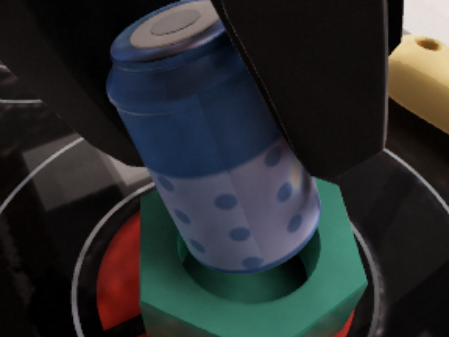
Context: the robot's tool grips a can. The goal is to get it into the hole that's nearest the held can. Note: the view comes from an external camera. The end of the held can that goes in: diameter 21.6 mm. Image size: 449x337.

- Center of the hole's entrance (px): [249, 239]
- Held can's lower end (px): [253, 222]
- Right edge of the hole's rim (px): [320, 247]
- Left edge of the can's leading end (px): [189, 229]
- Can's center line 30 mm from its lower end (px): [188, 55]
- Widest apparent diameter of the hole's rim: 144 px
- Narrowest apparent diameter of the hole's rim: 118 px
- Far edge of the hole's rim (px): [256, 185]
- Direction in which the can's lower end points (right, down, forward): [0.32, 0.83, 0.45]
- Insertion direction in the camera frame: [-0.01, 0.78, 0.63]
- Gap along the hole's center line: 0.0047 m
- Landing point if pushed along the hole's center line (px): [251, 239]
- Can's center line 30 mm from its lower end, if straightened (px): [273, 68]
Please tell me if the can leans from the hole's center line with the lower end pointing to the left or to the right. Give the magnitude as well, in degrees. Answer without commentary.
Right, 20°
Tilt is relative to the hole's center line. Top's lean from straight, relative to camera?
7° away from the camera.
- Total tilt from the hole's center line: 22°
